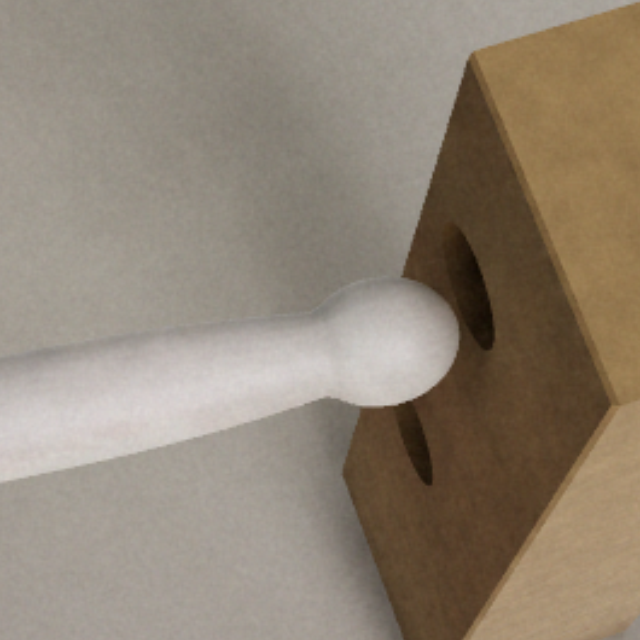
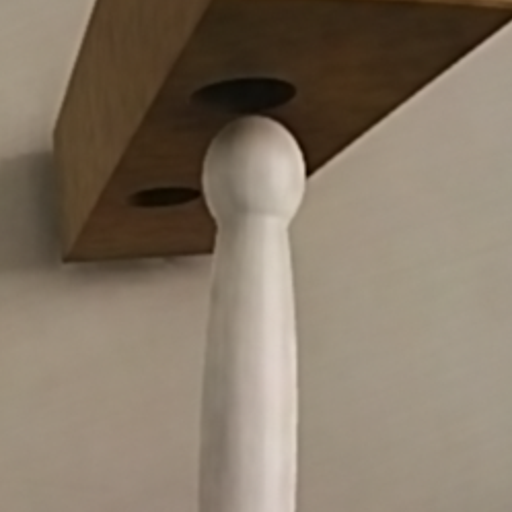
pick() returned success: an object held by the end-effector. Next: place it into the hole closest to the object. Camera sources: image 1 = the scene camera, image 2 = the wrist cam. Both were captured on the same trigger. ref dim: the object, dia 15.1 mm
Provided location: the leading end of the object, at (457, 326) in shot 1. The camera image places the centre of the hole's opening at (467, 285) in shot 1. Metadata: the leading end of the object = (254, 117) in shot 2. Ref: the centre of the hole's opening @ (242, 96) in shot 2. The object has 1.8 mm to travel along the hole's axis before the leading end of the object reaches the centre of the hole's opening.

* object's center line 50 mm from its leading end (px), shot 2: (246, 453)
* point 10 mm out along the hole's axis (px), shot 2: (249, 162)

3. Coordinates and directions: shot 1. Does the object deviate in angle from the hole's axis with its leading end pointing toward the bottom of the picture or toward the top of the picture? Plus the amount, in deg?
down, 6°

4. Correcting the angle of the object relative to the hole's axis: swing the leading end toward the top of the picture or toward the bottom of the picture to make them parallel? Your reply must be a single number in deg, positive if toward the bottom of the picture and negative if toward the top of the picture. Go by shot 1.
-6
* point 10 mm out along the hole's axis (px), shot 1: (388, 311)
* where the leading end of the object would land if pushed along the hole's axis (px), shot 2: (253, 106)
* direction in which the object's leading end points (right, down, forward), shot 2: [0.03, -1.00, 0.02]
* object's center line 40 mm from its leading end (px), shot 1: (123, 393)
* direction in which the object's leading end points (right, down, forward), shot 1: [0.97, -0.19, 0.15]

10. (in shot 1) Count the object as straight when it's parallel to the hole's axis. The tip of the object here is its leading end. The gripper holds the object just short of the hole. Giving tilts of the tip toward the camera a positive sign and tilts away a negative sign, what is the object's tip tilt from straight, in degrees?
+4°

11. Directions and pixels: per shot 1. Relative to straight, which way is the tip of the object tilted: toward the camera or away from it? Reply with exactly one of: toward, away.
toward
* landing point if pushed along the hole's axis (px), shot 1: (472, 321)

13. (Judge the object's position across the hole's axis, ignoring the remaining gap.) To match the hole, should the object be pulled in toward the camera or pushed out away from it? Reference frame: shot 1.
Pulled in

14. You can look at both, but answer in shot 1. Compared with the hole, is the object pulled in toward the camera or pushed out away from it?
Pushed out

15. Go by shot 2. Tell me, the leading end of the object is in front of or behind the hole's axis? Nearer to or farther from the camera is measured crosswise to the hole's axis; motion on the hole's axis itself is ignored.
behind

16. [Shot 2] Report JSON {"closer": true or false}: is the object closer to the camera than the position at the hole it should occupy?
{"closer": false}
